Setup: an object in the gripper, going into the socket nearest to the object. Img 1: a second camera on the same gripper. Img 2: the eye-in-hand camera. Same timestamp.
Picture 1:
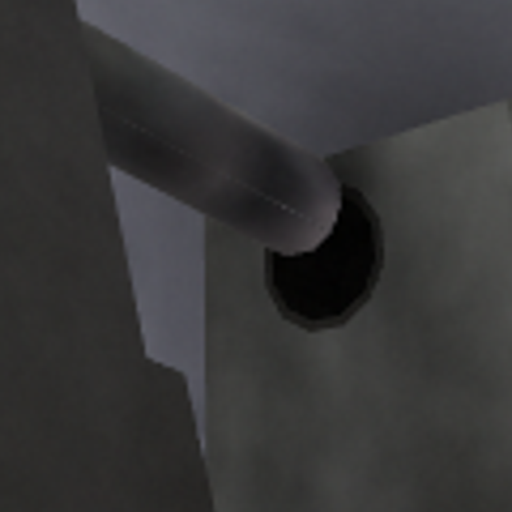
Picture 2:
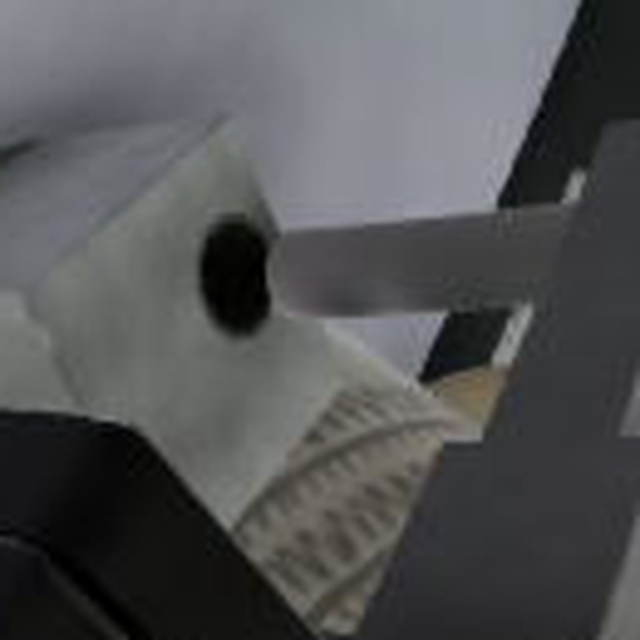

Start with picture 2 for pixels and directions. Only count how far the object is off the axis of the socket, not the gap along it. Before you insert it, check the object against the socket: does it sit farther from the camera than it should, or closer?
Farther
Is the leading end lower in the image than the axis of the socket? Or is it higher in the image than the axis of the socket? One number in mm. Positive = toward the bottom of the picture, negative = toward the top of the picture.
+0.3
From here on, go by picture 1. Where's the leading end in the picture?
(302, 206)
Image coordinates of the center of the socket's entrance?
(321, 254)
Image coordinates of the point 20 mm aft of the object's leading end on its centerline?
(175, 137)
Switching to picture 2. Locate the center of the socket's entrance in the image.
(238, 276)
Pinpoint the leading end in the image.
(288, 275)
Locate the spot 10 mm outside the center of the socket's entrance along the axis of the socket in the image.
(300, 272)
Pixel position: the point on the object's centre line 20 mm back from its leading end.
(422, 266)
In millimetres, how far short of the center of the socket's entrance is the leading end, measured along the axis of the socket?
5.3 mm
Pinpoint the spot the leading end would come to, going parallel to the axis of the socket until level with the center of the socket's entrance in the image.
(256, 277)
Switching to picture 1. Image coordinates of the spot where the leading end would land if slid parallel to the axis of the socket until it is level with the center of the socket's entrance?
(334, 223)
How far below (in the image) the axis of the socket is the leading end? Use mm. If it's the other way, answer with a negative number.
-3.8
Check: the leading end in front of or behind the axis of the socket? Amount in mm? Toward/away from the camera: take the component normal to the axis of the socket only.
in front, 0.1 mm
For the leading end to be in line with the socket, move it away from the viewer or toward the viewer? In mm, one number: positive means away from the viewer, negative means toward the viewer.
+0.1
